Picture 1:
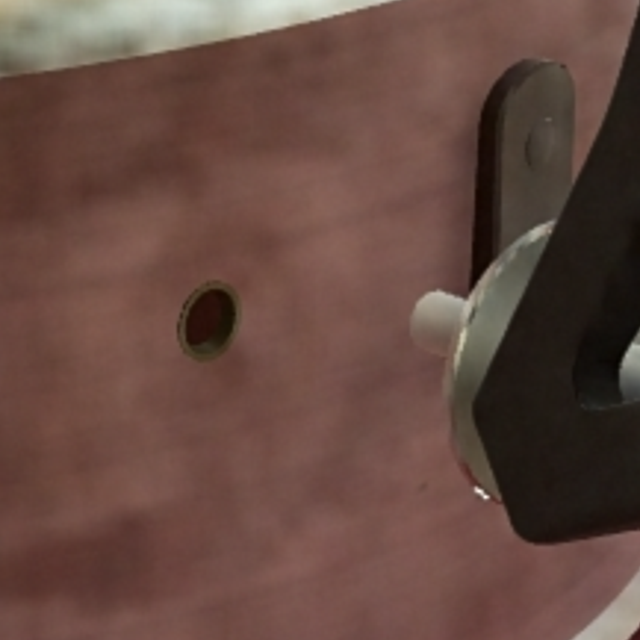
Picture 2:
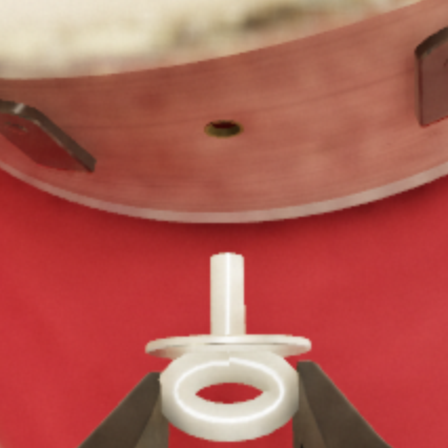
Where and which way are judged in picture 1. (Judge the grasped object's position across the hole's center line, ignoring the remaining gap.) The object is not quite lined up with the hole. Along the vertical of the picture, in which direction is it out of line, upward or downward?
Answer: Upward

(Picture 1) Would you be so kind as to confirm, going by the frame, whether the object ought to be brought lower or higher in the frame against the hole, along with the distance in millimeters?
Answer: Lower, 7.3 mm

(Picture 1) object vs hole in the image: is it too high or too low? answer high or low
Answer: high
